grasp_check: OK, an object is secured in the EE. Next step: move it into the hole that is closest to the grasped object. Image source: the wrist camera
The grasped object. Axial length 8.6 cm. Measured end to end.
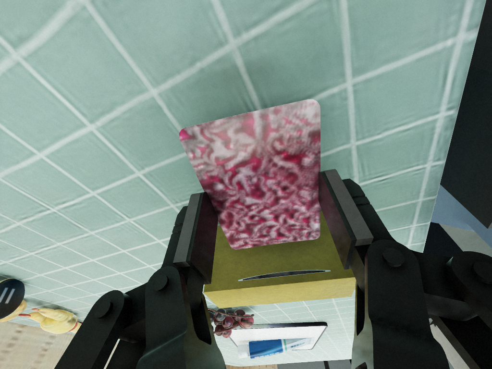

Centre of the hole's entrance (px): [282, 274]
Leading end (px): [274, 244]
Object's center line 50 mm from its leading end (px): [261, 185]
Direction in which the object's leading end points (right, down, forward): [0.22, 0.76, 0.61]
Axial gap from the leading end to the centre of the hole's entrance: 0.0285 m
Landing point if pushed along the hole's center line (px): [279, 264]
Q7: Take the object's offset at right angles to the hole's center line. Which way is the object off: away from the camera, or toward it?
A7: away
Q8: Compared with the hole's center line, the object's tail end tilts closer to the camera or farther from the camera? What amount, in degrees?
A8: Farther, 4 degrees
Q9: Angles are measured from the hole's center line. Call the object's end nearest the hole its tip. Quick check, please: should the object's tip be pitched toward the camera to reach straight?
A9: No
